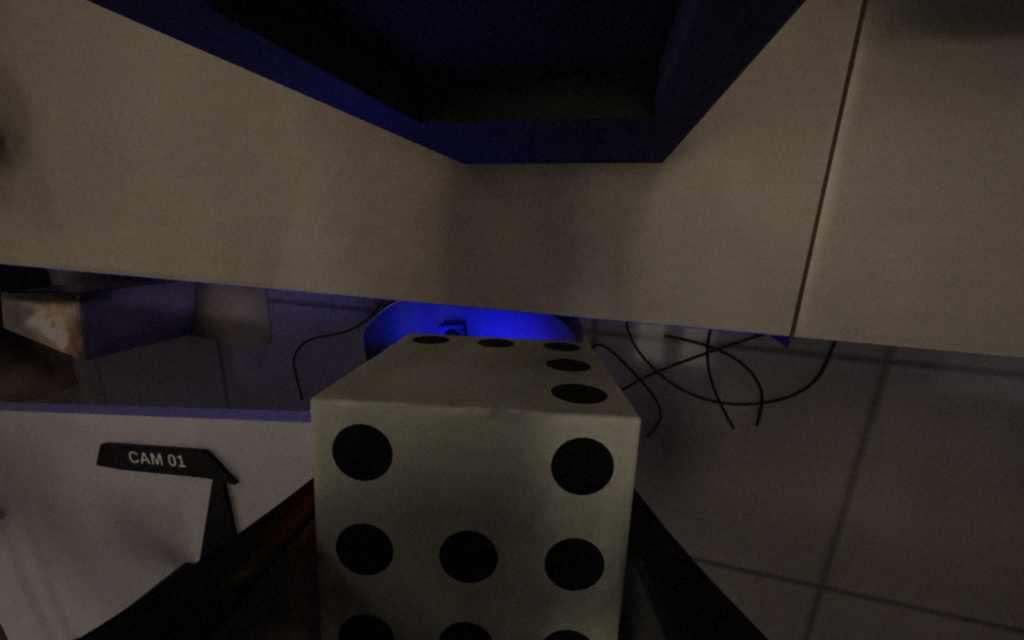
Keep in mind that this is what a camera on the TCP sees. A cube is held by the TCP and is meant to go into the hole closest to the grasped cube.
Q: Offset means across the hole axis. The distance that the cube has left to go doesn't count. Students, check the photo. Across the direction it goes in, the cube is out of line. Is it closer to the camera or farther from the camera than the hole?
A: Farther
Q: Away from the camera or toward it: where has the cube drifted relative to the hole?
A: Away from it
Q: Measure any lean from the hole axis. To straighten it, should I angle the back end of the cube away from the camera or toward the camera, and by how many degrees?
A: Away from the camera, 4 degrees
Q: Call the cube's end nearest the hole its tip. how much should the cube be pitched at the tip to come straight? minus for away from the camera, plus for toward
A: +4°
